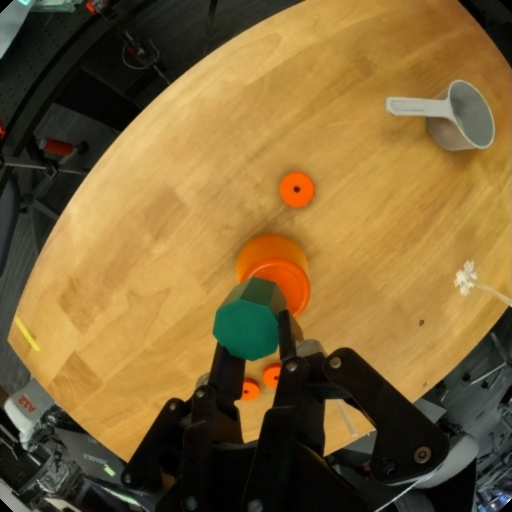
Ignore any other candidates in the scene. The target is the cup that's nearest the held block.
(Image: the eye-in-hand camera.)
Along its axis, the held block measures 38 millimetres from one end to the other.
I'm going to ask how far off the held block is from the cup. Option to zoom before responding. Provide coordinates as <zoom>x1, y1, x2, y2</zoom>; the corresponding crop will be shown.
<zoom>160, 200, 340, 380</zoom>
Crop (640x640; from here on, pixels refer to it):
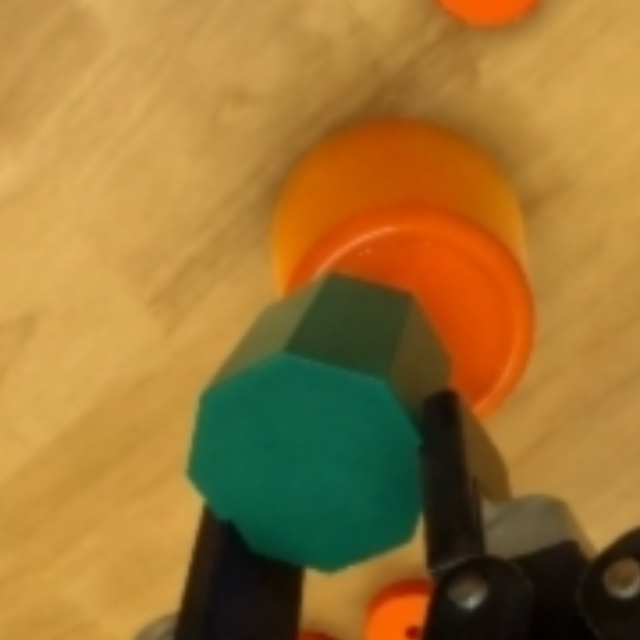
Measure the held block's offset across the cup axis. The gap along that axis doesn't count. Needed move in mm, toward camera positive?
-2.4 mm
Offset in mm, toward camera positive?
2.4 mm
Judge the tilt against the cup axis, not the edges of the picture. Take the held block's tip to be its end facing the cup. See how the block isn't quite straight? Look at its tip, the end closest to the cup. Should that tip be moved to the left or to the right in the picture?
Left
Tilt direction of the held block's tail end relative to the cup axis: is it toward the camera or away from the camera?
away
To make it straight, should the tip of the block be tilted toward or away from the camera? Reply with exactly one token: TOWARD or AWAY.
AWAY
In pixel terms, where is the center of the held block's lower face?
[349, 369]
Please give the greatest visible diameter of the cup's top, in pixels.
239 px
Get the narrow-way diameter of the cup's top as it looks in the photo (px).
222 px
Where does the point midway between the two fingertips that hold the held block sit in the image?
[355, 468]
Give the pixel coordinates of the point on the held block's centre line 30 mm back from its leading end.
[318, 445]
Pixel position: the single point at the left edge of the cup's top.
[288, 340]
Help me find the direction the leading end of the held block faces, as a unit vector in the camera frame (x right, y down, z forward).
[0.17, -0.23, 0.96]
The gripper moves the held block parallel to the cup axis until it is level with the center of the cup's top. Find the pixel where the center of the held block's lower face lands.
[352, 328]
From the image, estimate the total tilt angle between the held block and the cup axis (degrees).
8 degrees
